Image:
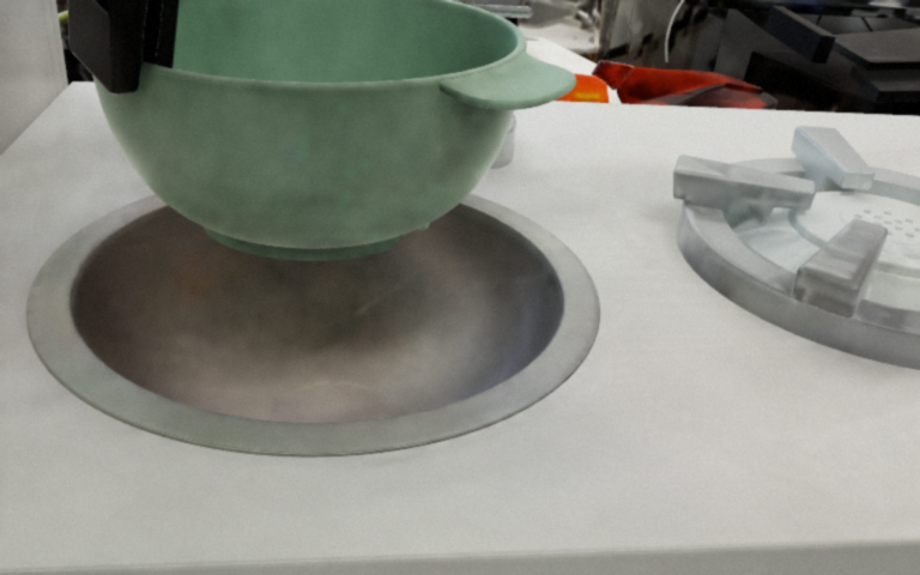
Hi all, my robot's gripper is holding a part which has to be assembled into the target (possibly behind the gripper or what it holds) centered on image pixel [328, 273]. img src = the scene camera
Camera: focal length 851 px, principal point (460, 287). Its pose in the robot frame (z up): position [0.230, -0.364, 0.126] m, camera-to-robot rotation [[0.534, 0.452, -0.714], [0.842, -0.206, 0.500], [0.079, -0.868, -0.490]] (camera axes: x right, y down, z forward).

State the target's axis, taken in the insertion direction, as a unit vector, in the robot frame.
[0.00, 0.00, -1.00]
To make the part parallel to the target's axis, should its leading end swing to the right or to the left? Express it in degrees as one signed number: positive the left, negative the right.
+1
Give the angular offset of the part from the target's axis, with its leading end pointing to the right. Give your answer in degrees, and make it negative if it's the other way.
+1
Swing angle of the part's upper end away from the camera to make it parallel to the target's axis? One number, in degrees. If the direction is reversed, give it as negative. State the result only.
-1
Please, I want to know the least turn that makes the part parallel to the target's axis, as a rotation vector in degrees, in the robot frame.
[-1, 1, 0]
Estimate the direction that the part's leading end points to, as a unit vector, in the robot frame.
[0.02, 0.02, -1.00]
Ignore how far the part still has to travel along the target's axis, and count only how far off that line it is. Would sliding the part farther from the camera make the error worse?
Yes
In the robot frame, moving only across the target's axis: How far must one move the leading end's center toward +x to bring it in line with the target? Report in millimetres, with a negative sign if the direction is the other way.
+16
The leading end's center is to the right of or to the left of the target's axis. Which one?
Left
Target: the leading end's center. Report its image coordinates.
(317, 208)
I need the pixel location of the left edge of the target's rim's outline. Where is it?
(77, 272)
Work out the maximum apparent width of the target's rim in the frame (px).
490
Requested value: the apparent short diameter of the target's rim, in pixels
240
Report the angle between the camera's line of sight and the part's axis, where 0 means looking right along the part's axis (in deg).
66
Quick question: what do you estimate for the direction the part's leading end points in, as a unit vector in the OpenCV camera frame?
[-0.05, 0.87, 0.48]
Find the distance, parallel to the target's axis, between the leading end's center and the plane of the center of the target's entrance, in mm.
14 mm
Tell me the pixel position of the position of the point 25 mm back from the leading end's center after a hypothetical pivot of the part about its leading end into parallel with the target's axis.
(316, 131)
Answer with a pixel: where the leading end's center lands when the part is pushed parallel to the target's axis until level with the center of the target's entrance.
(317, 248)
